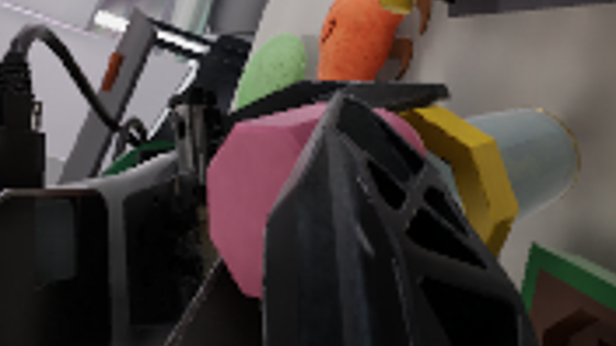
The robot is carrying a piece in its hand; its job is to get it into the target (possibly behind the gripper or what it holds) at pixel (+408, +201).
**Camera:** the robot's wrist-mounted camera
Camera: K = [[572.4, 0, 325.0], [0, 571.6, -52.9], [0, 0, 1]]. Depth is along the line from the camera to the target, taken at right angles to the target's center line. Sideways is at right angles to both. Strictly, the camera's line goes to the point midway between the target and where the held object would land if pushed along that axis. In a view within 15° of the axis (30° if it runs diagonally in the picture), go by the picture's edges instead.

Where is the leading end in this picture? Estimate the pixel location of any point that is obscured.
(389, 159)
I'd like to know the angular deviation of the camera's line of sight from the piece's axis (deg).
35°
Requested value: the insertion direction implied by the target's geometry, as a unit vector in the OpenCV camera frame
[0.60, 0.16, 0.78]
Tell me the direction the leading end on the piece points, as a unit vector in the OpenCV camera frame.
[0.62, 0.06, 0.78]
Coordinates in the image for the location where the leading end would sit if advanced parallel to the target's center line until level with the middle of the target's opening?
(402, 155)
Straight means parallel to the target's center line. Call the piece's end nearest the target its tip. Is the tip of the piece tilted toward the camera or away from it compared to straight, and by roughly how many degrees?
Toward the camera, 3°
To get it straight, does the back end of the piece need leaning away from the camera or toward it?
Toward the camera
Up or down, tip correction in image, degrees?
Down 5°
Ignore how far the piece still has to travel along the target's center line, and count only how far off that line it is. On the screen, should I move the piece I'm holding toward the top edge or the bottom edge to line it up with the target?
bottom
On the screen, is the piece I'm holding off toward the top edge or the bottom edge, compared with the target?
top
